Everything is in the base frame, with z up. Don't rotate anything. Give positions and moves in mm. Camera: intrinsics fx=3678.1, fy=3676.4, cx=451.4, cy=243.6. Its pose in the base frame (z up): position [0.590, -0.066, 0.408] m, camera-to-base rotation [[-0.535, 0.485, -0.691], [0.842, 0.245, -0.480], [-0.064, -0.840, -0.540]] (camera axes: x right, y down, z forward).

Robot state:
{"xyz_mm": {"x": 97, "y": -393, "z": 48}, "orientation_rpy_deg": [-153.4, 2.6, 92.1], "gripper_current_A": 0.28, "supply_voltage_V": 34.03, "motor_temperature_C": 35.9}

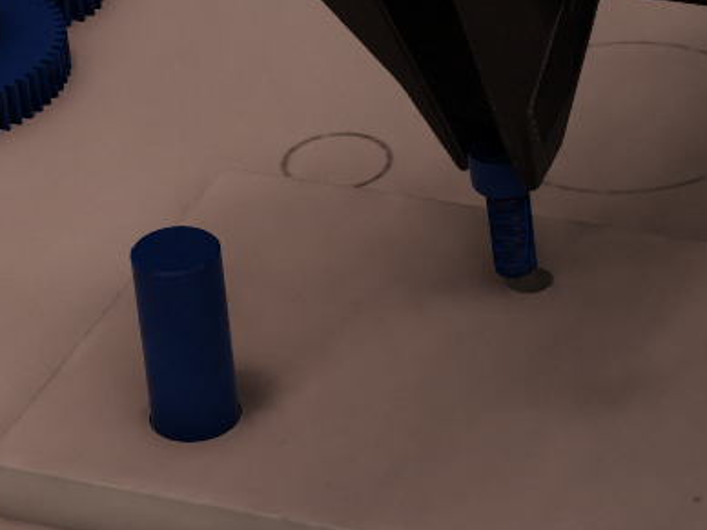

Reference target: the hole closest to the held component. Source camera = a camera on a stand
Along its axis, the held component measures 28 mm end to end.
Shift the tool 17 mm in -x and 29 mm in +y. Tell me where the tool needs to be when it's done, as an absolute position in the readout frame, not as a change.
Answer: {"x": 80, "y": -364, "z": 48}

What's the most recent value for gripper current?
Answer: 0.28 A
